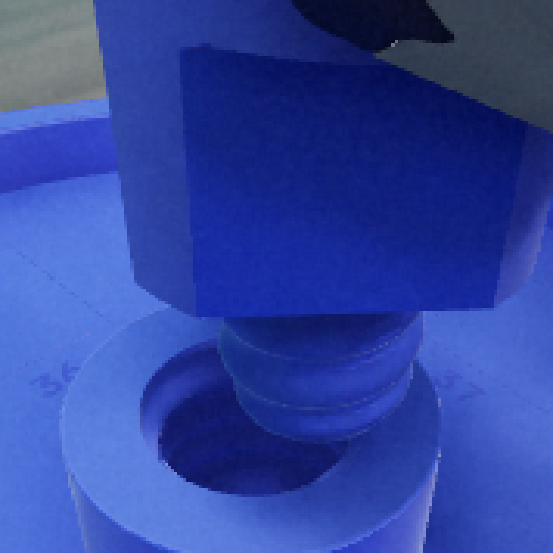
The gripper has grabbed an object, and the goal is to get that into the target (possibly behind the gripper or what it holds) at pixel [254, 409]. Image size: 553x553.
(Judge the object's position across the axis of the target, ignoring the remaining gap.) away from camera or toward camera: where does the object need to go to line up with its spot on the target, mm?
toward camera, 0.8 mm
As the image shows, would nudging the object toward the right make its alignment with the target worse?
Yes
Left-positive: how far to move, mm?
6.9 mm
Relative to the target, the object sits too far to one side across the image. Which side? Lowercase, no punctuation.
right
